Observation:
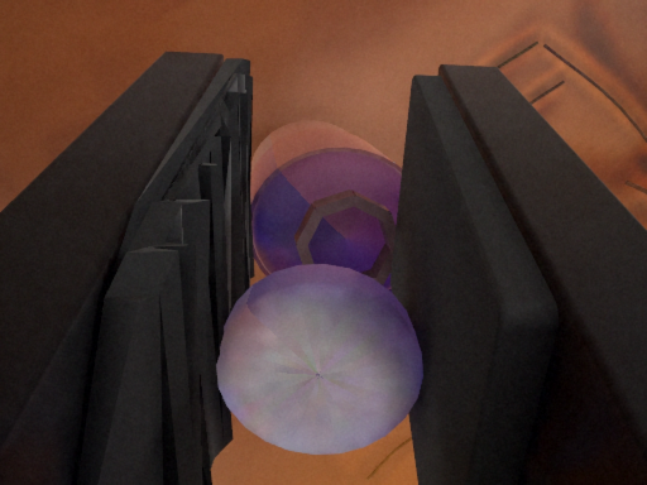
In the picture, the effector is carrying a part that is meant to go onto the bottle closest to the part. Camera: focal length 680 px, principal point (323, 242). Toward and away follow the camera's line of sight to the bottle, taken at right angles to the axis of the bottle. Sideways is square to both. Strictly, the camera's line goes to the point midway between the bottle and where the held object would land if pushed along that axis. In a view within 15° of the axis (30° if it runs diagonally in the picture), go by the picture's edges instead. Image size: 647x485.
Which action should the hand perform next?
Swing the part's rear end 5° right and 4° away from the camera, pivoting on its leading end. Shift the part 6.7 mm right. Then push it straight on.
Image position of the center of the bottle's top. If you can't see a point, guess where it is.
(350, 247)
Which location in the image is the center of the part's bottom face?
(320, 342)
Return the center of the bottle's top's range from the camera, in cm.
8.6 cm
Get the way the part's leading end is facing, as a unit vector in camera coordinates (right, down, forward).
[0.00, -0.23, 0.97]
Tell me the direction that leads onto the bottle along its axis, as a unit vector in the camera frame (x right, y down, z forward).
[-0.11, -0.26, 0.96]
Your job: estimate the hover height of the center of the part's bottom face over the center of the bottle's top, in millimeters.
23.2 mm
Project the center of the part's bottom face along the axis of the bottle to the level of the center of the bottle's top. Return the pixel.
(301, 268)
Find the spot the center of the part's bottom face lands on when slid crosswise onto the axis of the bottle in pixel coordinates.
(386, 314)
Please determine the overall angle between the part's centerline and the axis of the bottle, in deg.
7°
